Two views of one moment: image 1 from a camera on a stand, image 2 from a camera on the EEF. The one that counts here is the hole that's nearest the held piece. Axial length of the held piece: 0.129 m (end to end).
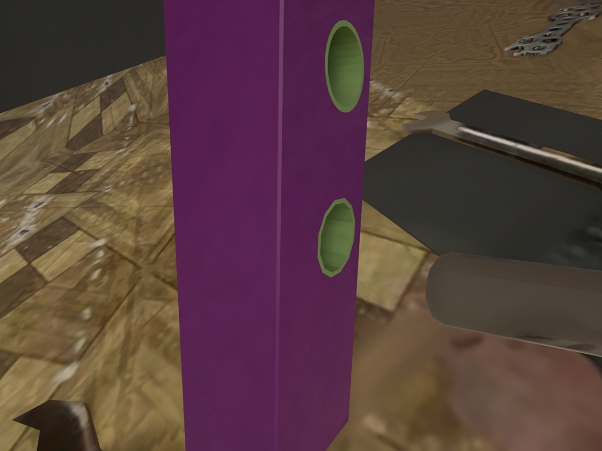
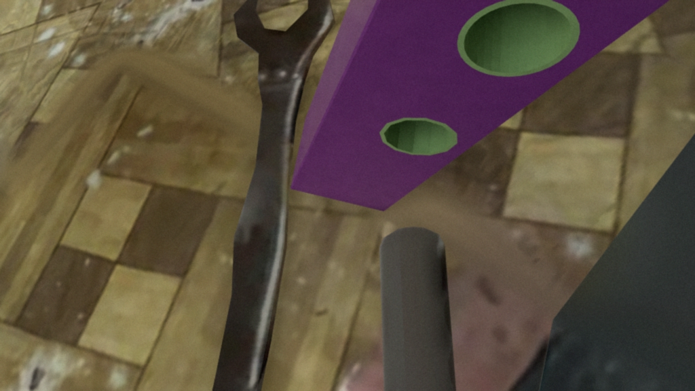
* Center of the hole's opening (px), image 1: [337, 237]
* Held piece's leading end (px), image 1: [425, 284]
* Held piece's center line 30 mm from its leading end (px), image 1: [553, 306]
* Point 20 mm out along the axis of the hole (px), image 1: [404, 249]
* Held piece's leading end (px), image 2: [411, 228]
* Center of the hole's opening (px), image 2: [418, 137]
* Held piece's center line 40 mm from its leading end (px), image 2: [418, 368]
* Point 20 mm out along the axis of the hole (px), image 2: [411, 199]
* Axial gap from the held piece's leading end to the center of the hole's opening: 25 mm
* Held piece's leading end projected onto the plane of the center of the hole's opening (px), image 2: [419, 155]
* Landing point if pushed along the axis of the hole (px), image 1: [344, 266]
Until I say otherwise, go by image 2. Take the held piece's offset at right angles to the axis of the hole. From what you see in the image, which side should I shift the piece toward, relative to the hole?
The left
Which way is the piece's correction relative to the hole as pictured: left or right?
Left
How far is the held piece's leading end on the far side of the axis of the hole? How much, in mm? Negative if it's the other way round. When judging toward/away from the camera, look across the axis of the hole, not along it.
11
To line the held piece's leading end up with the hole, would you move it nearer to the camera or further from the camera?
Nearer
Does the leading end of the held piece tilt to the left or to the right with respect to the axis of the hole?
Left
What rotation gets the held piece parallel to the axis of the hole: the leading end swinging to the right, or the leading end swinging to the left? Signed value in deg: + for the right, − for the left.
9
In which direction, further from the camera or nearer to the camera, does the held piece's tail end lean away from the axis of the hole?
Further
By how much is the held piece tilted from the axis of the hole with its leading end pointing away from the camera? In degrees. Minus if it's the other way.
-4
